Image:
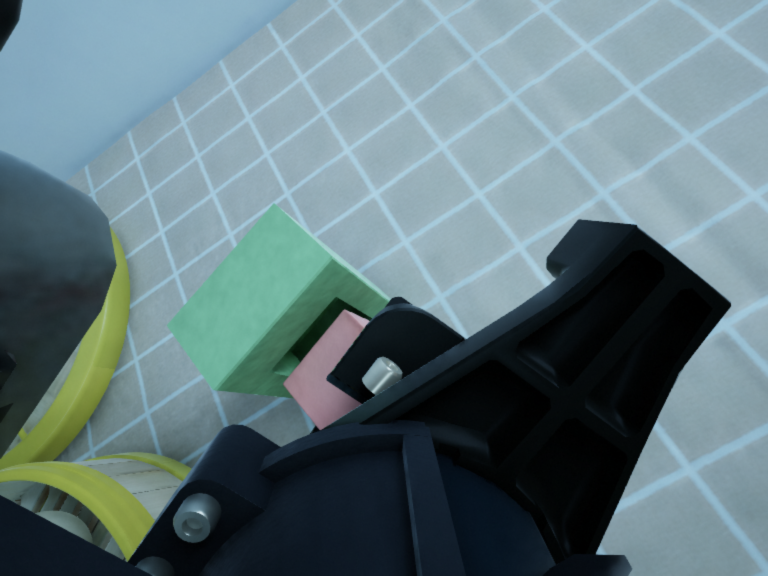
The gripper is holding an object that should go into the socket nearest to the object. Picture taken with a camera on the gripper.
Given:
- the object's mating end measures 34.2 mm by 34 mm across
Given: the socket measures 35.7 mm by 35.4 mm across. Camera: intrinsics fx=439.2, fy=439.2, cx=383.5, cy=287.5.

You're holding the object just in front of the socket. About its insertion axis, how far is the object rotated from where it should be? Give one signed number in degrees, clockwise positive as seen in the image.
-3°
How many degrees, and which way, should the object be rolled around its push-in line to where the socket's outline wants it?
3° clockwise.
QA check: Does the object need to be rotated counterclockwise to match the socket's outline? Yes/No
No
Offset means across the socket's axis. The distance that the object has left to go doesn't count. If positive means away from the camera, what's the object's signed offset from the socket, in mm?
-2 mm
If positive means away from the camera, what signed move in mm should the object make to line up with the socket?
+2 mm
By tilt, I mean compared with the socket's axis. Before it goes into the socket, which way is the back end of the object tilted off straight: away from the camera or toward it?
The back end is tilted 2° toward the camera.
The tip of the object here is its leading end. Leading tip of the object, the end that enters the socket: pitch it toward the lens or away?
Toward the lens
